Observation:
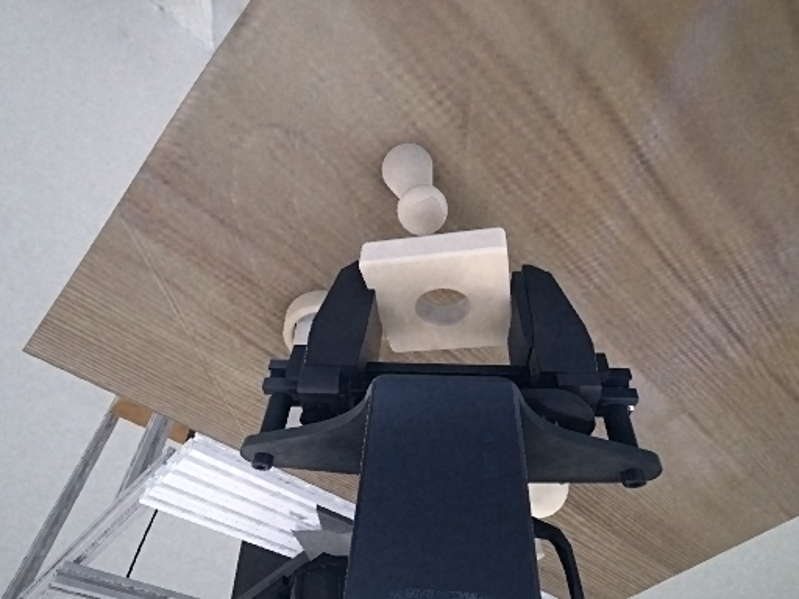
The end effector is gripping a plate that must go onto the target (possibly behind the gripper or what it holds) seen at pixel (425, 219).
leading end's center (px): (442, 285)
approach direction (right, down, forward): [-0.10, -0.55, 0.83]
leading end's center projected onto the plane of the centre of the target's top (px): (427, 242)
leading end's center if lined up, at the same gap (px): (440, 260)
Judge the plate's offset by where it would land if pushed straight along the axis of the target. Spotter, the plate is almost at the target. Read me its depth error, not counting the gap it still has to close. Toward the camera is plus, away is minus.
-9.3 mm
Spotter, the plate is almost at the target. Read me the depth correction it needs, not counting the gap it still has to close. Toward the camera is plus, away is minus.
+9.3 mm
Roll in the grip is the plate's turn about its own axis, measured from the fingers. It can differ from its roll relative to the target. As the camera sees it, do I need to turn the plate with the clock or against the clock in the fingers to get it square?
with
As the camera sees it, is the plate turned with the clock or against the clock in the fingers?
against
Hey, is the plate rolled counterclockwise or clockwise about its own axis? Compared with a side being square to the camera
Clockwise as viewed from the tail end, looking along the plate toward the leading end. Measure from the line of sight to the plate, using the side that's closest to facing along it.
counterclockwise
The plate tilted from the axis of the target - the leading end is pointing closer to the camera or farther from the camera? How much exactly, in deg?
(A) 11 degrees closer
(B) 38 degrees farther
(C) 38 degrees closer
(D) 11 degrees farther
A
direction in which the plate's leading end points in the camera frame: [0.07, -0.74, 0.66]
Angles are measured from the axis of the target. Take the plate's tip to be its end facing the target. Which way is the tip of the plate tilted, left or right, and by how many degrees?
Right, 14 degrees
